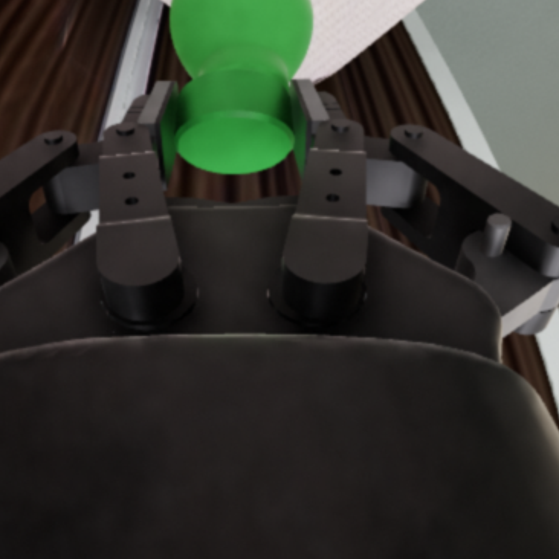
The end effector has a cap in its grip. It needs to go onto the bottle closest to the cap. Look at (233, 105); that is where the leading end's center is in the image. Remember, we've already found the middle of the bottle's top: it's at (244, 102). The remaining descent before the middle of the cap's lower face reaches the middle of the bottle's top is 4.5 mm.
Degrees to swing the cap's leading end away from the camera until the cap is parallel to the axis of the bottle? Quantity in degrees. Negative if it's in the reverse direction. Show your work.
Leading end at (233, 105)
10 mm back along its center line: (234, 129)
If it were straight, that would be at (234, 126)
The difference has a component of 3.3 px away from the camera
At about 1.99 px/mm, that's 3.3 / 1.99 = 1.7 mm
Its back end leans asin(1.7 / 10) = 10° that way, so its leading end points towards the camera
Answer: 10
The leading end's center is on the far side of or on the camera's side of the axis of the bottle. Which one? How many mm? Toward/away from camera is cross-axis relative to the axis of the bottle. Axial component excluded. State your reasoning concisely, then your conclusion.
Leading end at (233, 105), bottle at (244, 102)
Gap along the axis ≈ 4.5 mm
Pushed straight on, it lands at (233, 97)
Its miss has a component of 5.5 px towards the camera
Scale that way ≈ 1.98 px/mm
Offset = 5.5 / 1.98 = 2.8 mm
Answer: camera's side, 2.8 mm
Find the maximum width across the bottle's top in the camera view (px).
91 px
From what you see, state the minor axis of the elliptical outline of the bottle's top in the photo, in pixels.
65 px
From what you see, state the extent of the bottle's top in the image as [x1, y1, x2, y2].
[198, 67, 289, 132]
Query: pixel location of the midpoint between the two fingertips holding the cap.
(234, 112)
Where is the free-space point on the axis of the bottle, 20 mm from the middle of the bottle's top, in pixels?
(245, 144)
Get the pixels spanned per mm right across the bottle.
2.8
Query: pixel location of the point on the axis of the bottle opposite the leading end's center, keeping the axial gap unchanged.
(244, 111)
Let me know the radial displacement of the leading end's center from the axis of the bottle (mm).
4.6 mm
